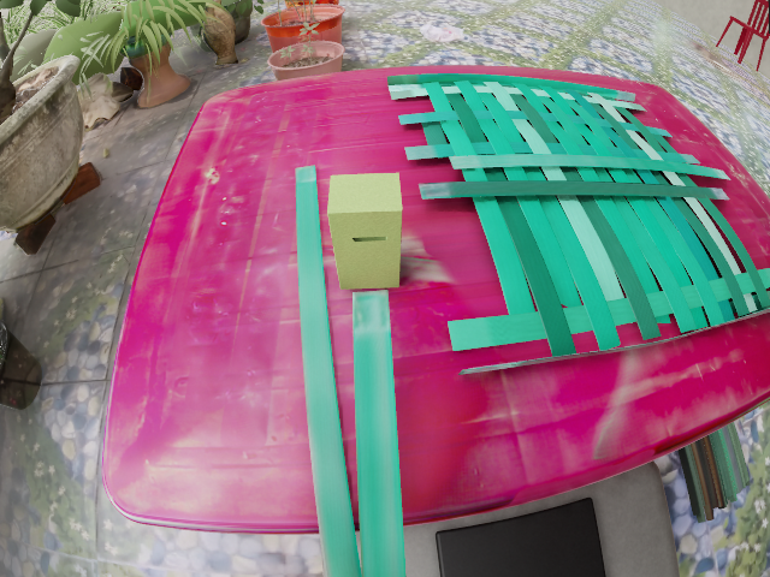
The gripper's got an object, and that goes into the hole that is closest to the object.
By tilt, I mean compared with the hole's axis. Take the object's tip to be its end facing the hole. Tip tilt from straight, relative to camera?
4° toward the camera.
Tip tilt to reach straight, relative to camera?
4° away from the camera.
